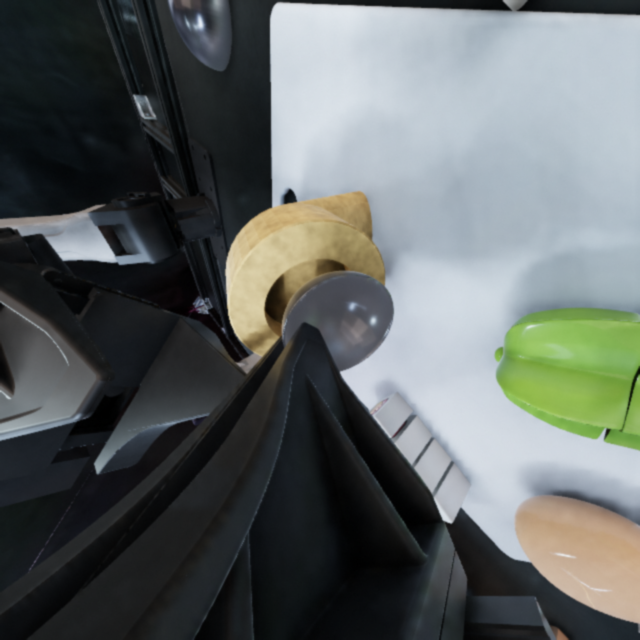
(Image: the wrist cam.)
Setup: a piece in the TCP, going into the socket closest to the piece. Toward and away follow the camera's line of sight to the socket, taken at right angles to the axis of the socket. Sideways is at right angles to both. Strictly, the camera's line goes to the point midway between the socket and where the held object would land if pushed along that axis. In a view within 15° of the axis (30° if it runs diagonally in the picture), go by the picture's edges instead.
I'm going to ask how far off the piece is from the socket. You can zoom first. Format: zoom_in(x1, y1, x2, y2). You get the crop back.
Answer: zoom_in(220, 210, 390, 380)
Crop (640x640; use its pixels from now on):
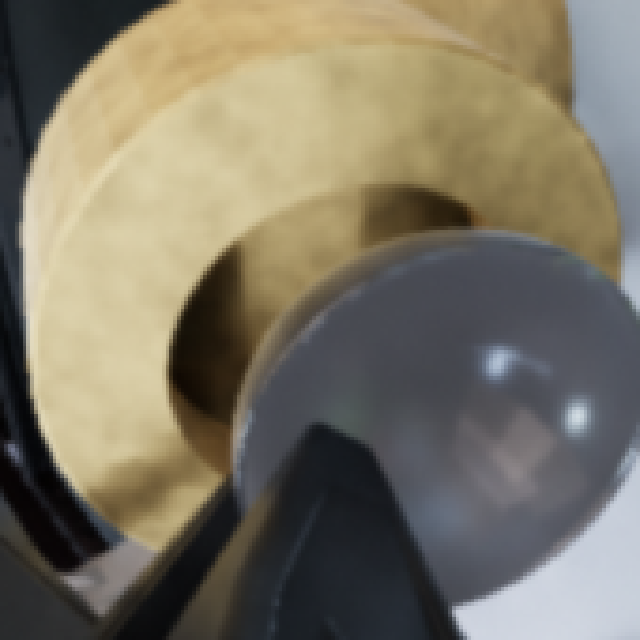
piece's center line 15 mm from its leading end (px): (424, 404)
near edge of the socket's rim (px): (262, 216)
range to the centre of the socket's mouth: 11.7 cm
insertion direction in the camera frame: [-0.34, -0.58, 0.74]
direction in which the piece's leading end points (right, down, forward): [-0.31, -0.53, 0.79]
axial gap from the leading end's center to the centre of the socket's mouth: 0.1 cm
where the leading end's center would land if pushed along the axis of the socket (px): (385, 346)
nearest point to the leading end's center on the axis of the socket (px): (359, 363)
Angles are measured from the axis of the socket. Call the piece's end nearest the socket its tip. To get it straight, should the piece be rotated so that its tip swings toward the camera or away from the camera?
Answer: Toward the camera
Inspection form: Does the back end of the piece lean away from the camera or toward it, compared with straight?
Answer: The back end leans 5° toward the camera.
